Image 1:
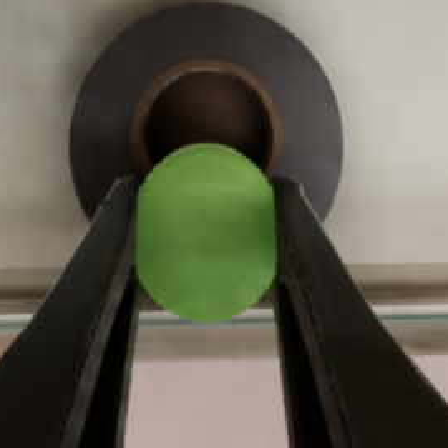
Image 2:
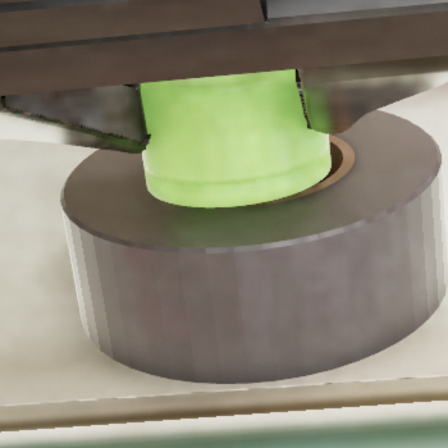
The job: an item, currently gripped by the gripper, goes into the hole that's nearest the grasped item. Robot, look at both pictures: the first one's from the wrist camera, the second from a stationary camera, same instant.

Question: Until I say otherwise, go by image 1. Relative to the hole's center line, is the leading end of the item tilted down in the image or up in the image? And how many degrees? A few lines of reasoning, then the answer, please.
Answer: Leading end at (206, 214)
10 mm back along its center line: (206, 222)
If it were straight, that would be at (206, 225)
The difference has a component of 2.5 px up in the image
At about 5.54 px/mm, that's 2.5 / 5.54 = 0.5 mm
Its back end leans asin(0.5 / 10) = 3° that way, so its leading end points down in the image
Answer: down, 3°
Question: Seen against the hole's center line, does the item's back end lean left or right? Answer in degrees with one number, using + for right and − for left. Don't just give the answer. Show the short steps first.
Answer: Leading end at (206, 214)
10 mm back along its center line: (206, 222)
If it were straight, that would be at (206, 225)
The difference has a component of 0.2 px left
At about 4.99 px/mm, that's 0.2 / 4.99 = 0.0 mm
Its back end leans asin(0.0 / 10) = 0° that way
Answer: 0
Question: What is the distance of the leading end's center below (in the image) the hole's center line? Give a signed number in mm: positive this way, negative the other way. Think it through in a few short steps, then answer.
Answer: Leading end at (206, 214), hole at (206, 135)
Gap along the axis ≈ 4.7 mm
Pushed straight in, it lands at (205, 209)
Its miss has a component of 74.1 px down in the image
Scale that way ≈ 4.59 px/mm
Offset = 74.1 / 4.59 = 16.1 mm
Answer: 16.1
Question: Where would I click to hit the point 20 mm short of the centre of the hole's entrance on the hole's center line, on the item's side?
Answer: (207, 141)
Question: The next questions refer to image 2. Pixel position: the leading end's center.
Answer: (239, 175)
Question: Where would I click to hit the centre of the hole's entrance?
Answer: (250, 164)
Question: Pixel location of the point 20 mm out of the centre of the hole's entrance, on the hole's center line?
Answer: (238, 54)
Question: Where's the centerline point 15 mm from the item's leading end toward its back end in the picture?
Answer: (228, 85)
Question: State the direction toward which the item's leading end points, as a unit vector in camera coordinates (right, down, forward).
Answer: [0.10, 0.95, 0.30]
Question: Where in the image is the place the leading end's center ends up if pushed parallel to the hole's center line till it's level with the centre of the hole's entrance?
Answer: (242, 202)
